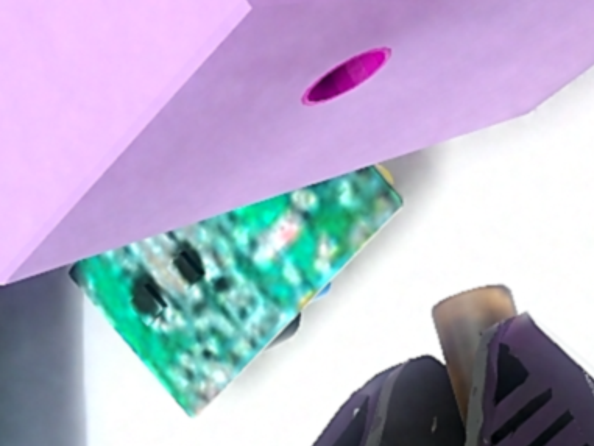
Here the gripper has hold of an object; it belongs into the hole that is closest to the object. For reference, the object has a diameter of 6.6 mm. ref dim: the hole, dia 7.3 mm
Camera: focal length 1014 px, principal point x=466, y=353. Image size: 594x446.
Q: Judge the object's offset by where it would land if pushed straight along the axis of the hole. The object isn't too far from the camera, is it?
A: No, it isn't.
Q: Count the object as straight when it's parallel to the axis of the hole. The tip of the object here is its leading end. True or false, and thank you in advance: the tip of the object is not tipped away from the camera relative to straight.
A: False
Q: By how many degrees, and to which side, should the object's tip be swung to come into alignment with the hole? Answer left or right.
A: 13 degrees, left
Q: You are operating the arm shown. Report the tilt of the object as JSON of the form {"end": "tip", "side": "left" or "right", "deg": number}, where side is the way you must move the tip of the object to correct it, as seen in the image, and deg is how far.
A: {"end": "tip", "side": "left", "deg": 13}
